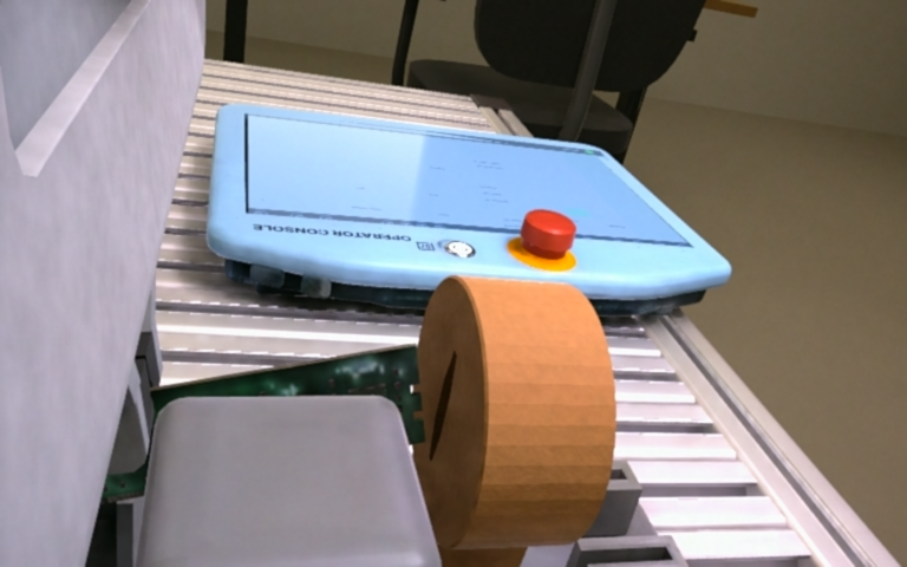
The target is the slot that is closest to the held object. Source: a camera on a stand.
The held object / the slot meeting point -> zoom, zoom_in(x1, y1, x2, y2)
zoom_in(130, 137, 560, 567)
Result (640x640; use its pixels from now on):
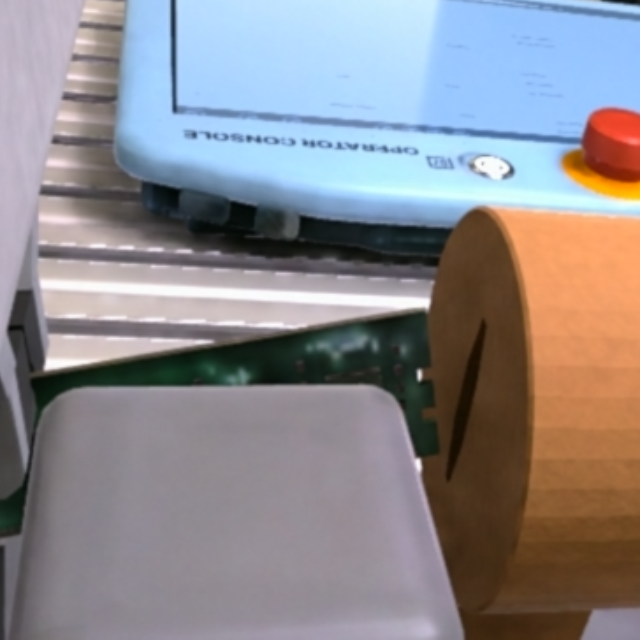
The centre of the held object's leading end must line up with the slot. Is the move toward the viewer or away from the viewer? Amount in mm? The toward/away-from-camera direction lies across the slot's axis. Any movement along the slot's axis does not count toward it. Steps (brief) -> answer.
Leading end at (433, 382), slot at (464, 403)
Gap along the axis ≈ 6.1 mm
Pushed straight in, it lands at (470, 383)
Its miss has a component of 5.1 px toward the viewer
Scale that way ≈ 1.72 px/mm
Offset = 5.1 / 1.72 = 3.0 mm
Answer: Away, 3.0 mm
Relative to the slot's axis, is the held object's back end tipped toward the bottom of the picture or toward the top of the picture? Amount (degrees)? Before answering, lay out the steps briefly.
Leading end at (433, 382)
50 mm back along its center line: (105, 443)
If it were straight, that would be at (97, 374)
The difference has a component of 69.8 px toward the bottom of the picture
At about 6.91 px/mm, that's 69.8 / 6.91 = 10.1 mm
Its back end leans asin(10.1 / 50) = 12° that way, so its leading end points toward the top of the picture
Answer: Down, 12°
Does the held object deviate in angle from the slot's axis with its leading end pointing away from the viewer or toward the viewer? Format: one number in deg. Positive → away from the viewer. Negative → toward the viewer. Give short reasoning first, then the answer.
If it were straight, the held object would be seen about 76° from end-on
It's seen about 85° from end-on
Its back end leans 85 - 76 = 9° away from the viewer, so its leading end points toward the viewer
Answer: -9
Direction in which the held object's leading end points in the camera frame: [0.97, -0.16, 0.16]
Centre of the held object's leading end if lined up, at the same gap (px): (427, 402)
